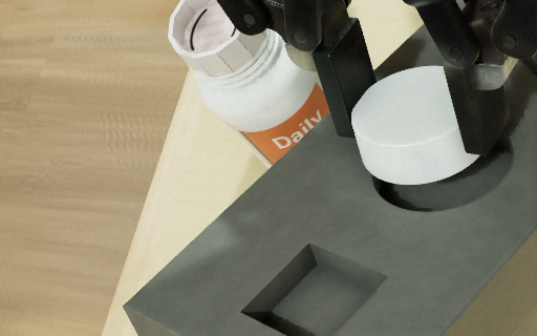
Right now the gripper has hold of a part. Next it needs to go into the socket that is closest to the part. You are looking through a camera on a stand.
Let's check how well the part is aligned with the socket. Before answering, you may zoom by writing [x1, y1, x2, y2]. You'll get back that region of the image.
[257, 0, 537, 280]
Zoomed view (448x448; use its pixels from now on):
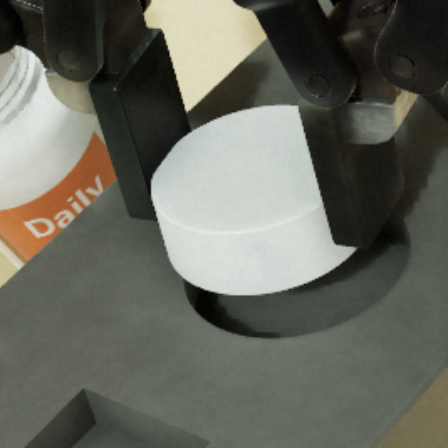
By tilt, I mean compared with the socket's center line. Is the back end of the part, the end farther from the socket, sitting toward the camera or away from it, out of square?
Away from it
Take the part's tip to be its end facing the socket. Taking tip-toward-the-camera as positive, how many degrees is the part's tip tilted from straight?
2 degrees
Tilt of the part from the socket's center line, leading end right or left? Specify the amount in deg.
0 degrees
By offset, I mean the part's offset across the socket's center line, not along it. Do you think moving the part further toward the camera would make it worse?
No
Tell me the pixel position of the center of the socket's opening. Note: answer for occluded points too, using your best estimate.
x=295, y=259
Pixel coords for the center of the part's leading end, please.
x=269, y=228
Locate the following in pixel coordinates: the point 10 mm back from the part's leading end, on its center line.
x=259, y=191
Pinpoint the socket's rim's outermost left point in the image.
x=184, y=289
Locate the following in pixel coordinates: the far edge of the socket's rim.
x=276, y=192
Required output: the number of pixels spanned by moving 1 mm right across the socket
4.8
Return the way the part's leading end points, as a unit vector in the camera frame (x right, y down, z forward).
[0.28, 0.76, 0.58]
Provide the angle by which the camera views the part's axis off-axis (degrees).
53 degrees
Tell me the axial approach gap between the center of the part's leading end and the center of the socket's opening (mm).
2 mm
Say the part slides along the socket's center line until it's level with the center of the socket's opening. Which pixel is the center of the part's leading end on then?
x=270, y=234
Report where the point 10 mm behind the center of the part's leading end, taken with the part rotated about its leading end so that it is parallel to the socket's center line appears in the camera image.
x=259, y=192
